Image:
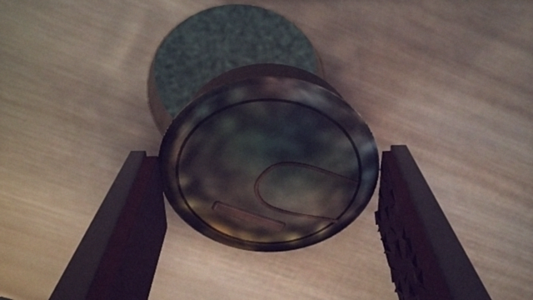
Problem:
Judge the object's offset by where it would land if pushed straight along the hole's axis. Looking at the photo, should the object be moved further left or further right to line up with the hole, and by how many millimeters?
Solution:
Further left, 6.0 mm

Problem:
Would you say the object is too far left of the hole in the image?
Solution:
No

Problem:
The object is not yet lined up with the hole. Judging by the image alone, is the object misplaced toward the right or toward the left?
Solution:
Toward the right

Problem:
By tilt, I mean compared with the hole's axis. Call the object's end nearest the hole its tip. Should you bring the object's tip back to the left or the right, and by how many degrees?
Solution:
The left, 5°

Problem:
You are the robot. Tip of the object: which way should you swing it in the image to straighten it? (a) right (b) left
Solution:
b

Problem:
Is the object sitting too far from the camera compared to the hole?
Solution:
Yes

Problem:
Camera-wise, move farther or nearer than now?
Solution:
Nearer

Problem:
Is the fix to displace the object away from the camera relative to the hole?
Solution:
No

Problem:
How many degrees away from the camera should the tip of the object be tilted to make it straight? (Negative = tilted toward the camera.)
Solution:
9°

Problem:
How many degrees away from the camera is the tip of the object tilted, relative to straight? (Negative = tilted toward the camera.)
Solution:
-9°
